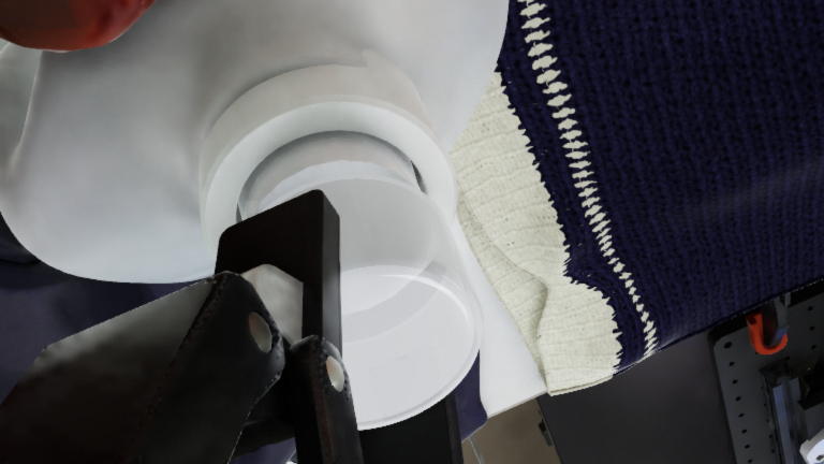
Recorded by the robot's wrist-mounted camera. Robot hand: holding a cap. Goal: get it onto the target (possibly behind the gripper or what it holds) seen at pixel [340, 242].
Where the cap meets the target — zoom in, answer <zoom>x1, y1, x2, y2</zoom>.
<zoom>220, 140, 540, 460</zoom>
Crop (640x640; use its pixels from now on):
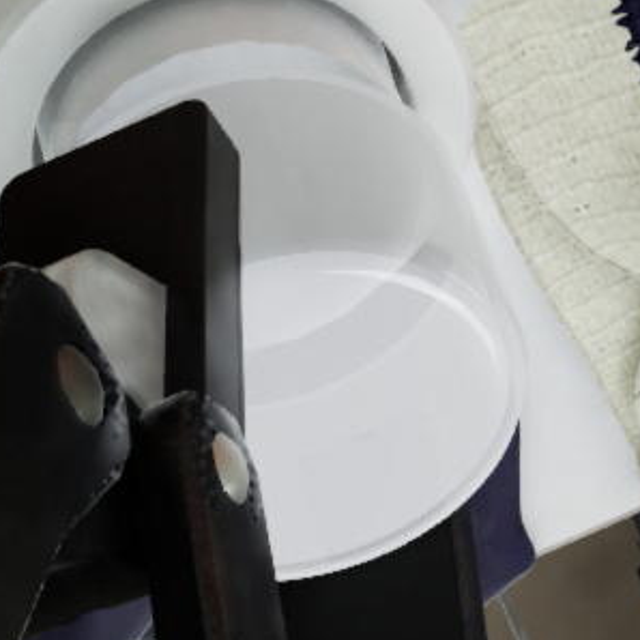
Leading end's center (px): (253, 253)
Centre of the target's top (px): (242, 205)
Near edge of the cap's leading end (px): (208, 72)
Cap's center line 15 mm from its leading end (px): (279, 349)
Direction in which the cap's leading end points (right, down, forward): [-0.22, -0.59, 0.77]
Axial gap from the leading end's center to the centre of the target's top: 8.3 mm
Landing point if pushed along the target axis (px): (242, 207)
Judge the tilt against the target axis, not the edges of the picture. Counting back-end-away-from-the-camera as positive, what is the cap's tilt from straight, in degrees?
3 degrees
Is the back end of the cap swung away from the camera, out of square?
Yes
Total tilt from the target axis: 3°
